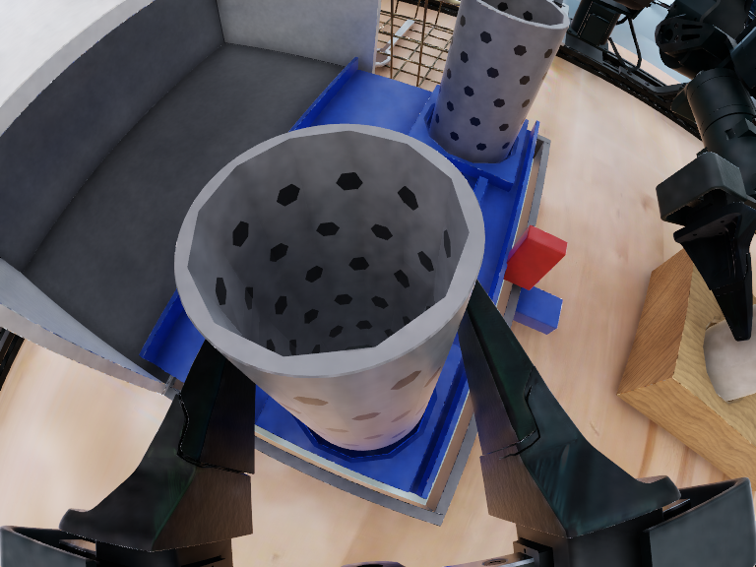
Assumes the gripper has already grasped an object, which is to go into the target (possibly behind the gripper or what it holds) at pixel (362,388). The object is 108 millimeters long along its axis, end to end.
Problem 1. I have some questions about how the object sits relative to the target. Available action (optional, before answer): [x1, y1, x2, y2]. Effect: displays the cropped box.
[180, 150, 580, 550]
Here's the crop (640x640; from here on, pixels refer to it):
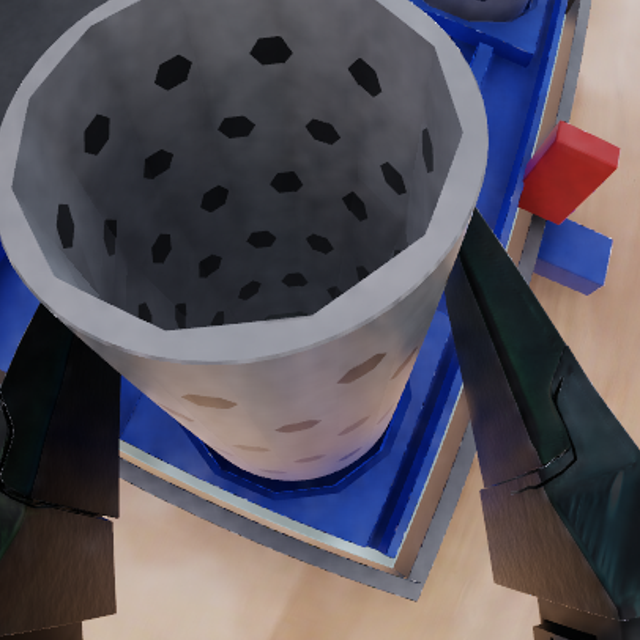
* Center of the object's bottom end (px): (292, 374)
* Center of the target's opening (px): (292, 380)
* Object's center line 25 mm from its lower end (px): (284, 345)
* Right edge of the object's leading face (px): (400, 371)
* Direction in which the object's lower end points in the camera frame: [0.03, 0.51, 0.86]
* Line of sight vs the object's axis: 16°
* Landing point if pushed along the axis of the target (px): (291, 377)
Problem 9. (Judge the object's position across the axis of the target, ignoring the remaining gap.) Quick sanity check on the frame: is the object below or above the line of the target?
Above
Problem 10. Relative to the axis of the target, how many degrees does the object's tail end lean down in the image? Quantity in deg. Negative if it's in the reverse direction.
-6
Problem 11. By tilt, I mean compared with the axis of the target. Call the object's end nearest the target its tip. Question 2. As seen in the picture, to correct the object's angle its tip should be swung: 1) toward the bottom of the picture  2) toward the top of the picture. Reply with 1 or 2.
2
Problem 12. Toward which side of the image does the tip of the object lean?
Right
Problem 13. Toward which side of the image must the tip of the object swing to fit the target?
Left
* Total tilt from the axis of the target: 9°
